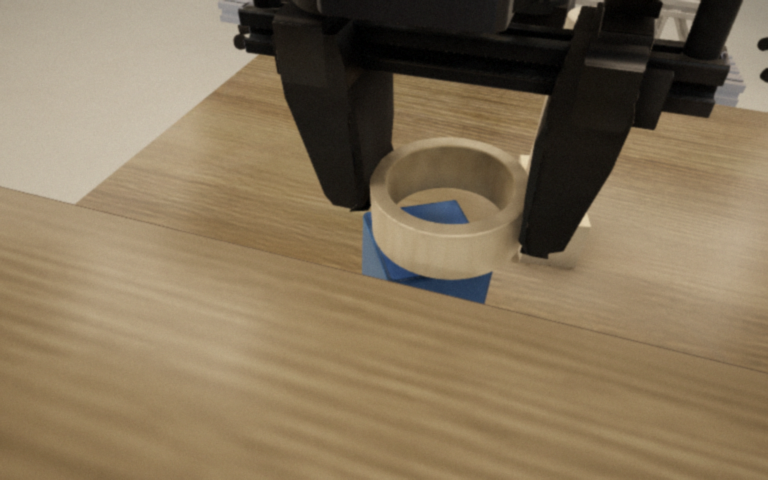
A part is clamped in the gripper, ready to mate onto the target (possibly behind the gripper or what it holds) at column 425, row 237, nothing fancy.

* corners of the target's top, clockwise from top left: (360, 210), (456, 197), (497, 266), (388, 284)
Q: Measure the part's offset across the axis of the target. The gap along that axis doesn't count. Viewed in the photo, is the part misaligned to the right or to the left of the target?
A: Right
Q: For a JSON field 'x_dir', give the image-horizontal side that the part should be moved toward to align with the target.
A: left
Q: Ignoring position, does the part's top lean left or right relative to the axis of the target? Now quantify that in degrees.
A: 4° left
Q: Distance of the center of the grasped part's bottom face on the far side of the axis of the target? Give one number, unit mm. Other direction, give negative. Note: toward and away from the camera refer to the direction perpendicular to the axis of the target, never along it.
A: +2.2
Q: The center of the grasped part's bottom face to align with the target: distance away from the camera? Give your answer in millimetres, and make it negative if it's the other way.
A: -2.2
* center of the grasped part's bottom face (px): (446, 225)
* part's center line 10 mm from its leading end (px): (448, 196)
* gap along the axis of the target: 3.3 mm
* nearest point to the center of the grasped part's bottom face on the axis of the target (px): (427, 228)
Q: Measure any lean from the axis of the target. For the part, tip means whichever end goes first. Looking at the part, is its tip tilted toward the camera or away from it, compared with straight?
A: away
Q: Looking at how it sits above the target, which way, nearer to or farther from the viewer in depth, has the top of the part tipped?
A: Toward the viewer
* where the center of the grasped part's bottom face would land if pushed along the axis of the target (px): (445, 234)
